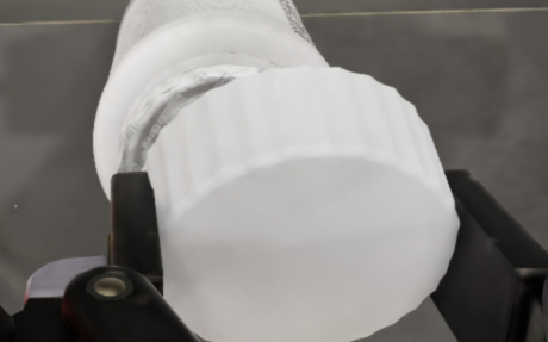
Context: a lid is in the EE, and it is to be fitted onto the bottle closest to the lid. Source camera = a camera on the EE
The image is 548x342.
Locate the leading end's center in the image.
(284, 181)

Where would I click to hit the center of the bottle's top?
(224, 170)

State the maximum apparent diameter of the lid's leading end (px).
297

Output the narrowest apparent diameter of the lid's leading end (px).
207

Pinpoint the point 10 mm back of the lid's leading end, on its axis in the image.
(294, 222)

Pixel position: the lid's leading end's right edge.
(432, 152)

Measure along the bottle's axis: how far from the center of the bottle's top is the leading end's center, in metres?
0.012 m

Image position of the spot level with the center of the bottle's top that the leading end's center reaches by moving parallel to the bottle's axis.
(277, 157)

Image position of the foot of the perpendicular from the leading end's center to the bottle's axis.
(228, 196)

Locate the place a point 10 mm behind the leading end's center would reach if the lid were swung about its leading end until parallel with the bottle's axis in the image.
(290, 204)

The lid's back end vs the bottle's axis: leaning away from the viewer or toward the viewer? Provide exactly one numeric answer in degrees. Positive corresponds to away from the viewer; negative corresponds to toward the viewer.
23

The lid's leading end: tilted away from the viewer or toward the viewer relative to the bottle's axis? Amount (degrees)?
23° toward

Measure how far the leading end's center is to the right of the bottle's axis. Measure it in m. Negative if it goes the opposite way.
0.010

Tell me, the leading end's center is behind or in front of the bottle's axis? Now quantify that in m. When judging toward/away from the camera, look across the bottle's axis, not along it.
0.001 m in front
